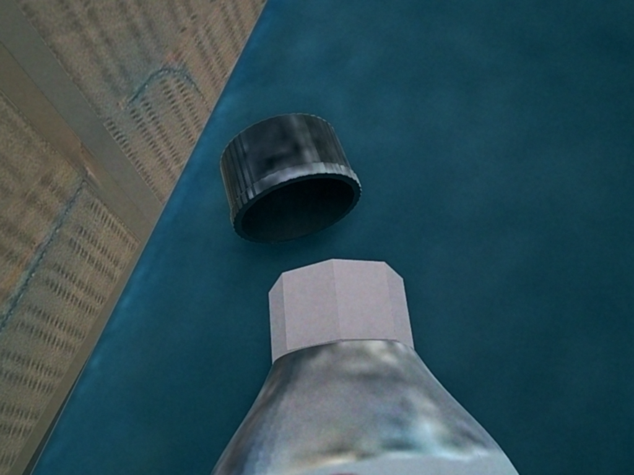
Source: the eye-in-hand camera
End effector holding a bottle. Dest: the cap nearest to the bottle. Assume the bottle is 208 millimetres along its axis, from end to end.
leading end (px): (335, 285)
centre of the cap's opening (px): (298, 211)
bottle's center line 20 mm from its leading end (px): (345, 381)
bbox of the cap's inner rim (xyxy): [241, 177, 353, 240]
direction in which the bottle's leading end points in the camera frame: [-0.09, -0.90, 0.43]
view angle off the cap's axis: 63°
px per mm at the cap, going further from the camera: 1.8
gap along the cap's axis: 26.2 mm
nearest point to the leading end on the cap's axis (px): (331, 307)
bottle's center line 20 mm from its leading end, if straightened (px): (367, 377)
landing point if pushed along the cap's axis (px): (299, 181)
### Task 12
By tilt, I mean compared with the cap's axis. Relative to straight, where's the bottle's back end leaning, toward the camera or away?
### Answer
It's leaning toward the camera.
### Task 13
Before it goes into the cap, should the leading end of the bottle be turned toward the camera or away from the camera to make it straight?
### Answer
toward
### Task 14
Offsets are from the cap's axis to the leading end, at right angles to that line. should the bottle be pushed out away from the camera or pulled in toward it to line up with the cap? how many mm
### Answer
pushed out away from the camera, 13.9 mm
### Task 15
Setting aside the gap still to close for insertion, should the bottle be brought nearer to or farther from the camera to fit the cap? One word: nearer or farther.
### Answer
farther
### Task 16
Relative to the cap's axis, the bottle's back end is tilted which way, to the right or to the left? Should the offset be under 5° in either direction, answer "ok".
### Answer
left
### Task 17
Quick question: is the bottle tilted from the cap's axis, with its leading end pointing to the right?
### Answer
yes
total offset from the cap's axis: 14.1 mm
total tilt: 13°
